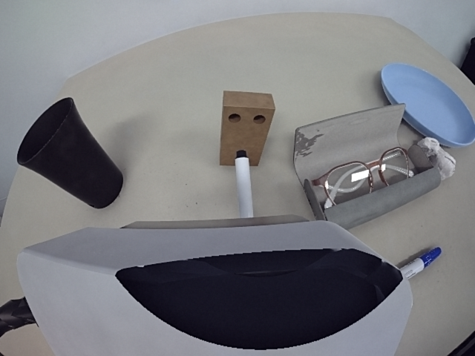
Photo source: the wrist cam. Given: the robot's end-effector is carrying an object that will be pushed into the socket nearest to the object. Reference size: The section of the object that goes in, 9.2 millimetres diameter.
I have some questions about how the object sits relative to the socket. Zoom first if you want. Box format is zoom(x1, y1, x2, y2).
zoom(150, 70, 300, 220)
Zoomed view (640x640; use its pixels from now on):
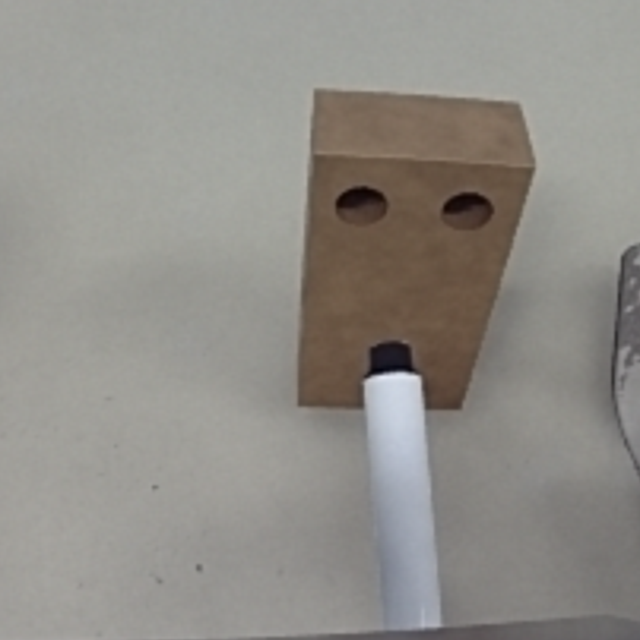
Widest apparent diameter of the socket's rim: 54 px
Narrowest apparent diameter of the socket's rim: 39 px
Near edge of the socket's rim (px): [360, 187]
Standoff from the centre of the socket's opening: 36.2 mm
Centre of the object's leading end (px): [389, 346]
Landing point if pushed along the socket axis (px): [378, 198]
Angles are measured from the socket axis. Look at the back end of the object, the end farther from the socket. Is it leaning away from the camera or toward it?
Away
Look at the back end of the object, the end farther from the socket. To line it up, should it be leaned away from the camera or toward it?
Toward it
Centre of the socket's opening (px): [361, 206]
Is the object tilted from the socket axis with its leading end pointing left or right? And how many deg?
Left, 1°
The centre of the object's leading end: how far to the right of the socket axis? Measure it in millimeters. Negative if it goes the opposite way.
3.3
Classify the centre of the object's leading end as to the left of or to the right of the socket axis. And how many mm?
Right, 3.3 mm
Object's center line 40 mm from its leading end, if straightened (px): [405, 570]
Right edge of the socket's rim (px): [388, 205]
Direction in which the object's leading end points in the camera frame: [-0.08, -0.98, 0.17]
